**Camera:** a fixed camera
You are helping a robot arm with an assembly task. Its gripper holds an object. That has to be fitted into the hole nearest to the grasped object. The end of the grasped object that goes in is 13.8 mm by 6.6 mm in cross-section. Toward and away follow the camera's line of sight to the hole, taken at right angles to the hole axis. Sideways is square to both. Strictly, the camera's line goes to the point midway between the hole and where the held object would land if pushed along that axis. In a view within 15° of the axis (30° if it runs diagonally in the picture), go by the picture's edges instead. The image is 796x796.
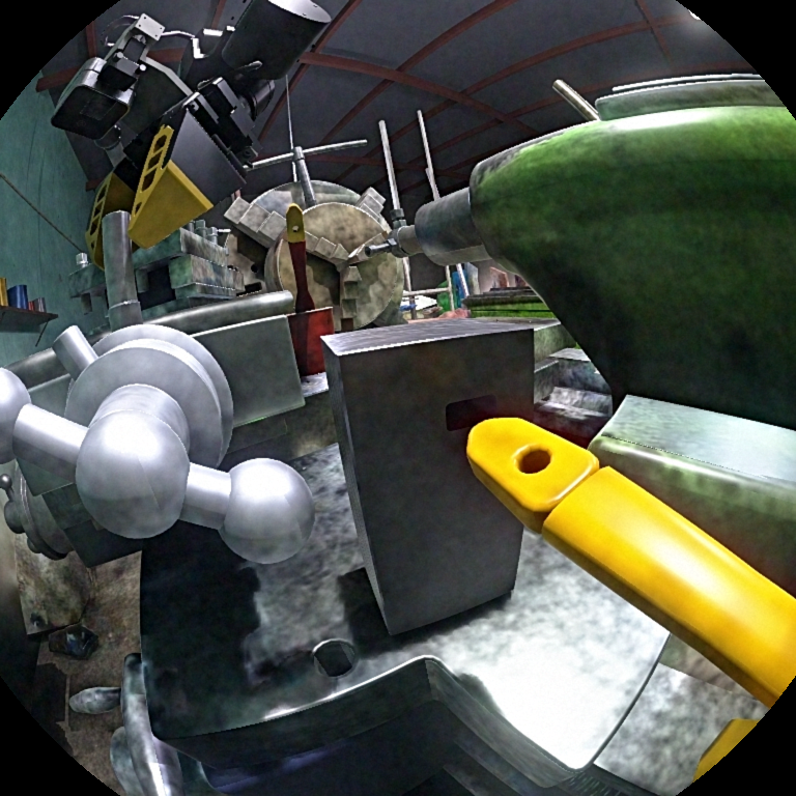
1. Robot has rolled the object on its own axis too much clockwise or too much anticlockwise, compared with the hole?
anticlockwise

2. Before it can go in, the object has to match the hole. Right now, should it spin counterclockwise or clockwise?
clockwise

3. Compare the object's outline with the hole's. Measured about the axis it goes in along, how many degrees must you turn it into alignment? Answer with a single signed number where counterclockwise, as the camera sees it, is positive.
-19 degrees

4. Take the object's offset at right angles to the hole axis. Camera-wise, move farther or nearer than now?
Farther

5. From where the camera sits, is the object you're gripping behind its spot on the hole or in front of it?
In front
